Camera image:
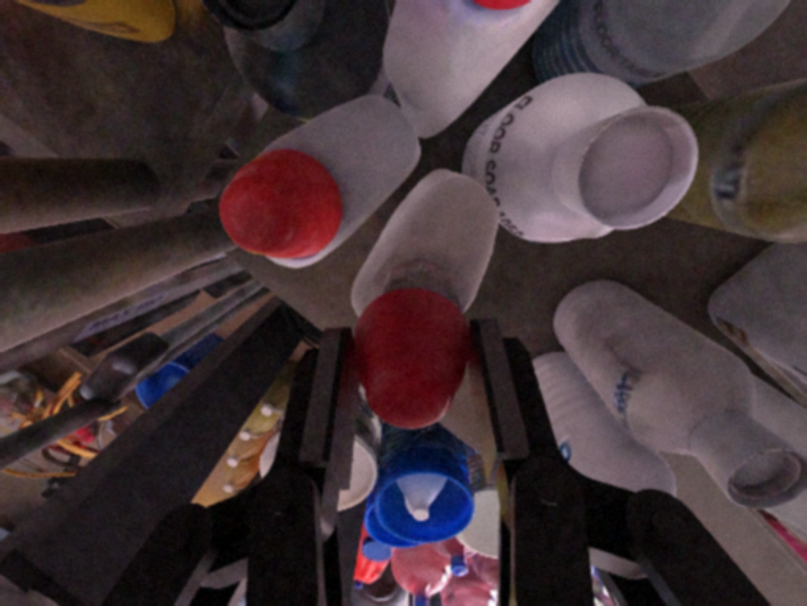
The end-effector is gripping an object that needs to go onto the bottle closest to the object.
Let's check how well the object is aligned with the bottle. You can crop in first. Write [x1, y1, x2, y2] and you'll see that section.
[310, 200, 510, 400]
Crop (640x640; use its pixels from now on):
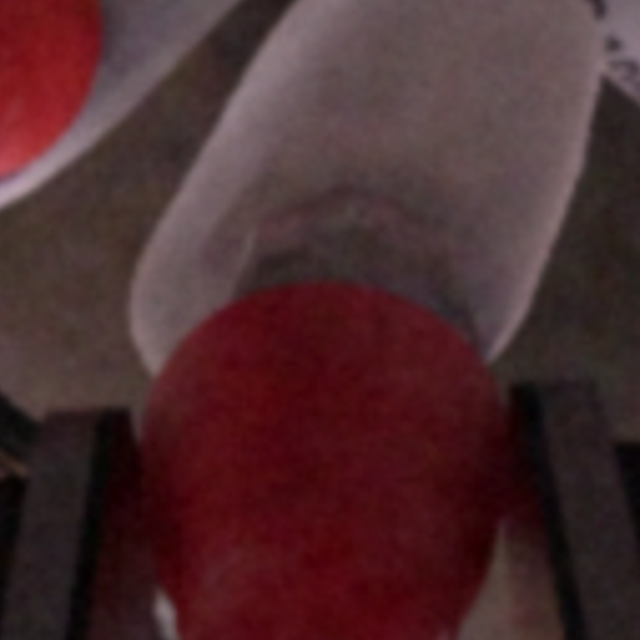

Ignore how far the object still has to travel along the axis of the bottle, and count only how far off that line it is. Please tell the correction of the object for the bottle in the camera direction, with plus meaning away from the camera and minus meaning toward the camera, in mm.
-5 mm

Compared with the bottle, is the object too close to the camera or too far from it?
Too far

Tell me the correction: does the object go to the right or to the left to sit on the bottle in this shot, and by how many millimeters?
To the right, 2 millimeters

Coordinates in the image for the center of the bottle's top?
(346, 344)

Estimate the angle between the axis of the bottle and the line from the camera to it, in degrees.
22°

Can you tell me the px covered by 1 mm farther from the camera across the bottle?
8.9

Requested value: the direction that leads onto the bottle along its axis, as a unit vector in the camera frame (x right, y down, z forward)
[0.05, -0.37, 0.93]

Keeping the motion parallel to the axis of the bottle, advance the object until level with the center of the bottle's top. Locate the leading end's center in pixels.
(329, 388)
